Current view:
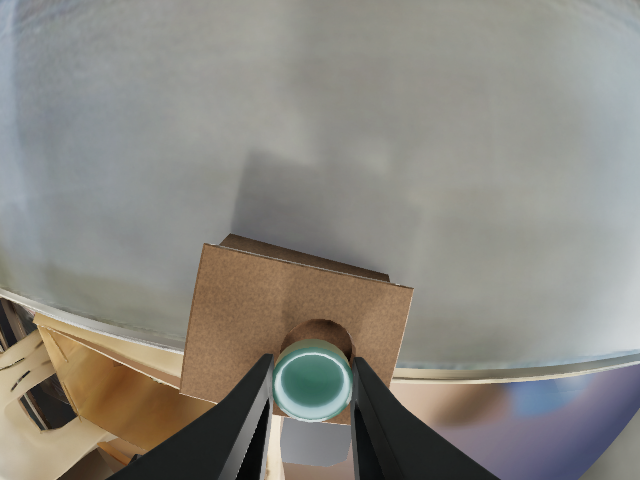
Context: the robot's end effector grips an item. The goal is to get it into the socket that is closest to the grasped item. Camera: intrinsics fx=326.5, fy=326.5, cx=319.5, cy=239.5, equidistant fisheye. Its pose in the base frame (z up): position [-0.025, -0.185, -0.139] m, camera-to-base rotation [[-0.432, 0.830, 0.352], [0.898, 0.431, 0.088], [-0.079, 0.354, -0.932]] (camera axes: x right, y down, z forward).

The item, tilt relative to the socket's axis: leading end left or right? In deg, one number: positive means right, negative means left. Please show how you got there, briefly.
Leading end at (312, 374)
10 mm back along its center line: (312, 385)
If it were straight, that would be at (315, 385)
The difference has a component of 2.5 px left
At about 2.99 px/mm, that's 2.5 / 2.99 = 0.8 mm
Its tail end leans asin(0.8 / 10) = 5° that way, so its leading end points right
=> 5

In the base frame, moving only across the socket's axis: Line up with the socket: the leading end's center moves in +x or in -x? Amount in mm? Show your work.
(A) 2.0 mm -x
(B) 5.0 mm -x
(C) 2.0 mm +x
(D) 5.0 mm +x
Move right ≈ 4.4 mm, along [-0.60, 0.75, -0.29]
Move away from the camera ≈ -3.5 mm, along [0.67, 0.66, 0.33]
x: 4.4 × -0.6 + -3.5 × 0.67 = -5.0 mm
=> B

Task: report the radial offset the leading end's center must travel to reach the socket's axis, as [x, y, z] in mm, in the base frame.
[-4.9, 1.0, -2.4]

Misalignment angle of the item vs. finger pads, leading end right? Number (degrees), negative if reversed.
-1

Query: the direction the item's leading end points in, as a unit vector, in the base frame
[0.40, 0.08, -0.91]

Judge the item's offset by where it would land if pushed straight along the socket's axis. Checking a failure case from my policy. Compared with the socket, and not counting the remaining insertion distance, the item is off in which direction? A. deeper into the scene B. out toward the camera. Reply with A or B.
A

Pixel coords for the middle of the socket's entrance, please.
(318, 355)

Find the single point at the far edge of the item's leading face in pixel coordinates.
(323, 407)

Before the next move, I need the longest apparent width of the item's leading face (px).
77 px

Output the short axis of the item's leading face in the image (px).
70 px

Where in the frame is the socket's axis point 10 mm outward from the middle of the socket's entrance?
(321, 364)

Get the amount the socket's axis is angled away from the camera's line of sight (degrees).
19 degrees

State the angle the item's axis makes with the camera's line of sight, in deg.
21 degrees

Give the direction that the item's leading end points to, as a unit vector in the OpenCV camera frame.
[-0.03, 0.05, 1.00]

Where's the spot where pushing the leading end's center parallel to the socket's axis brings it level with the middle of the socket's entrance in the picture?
(310, 367)
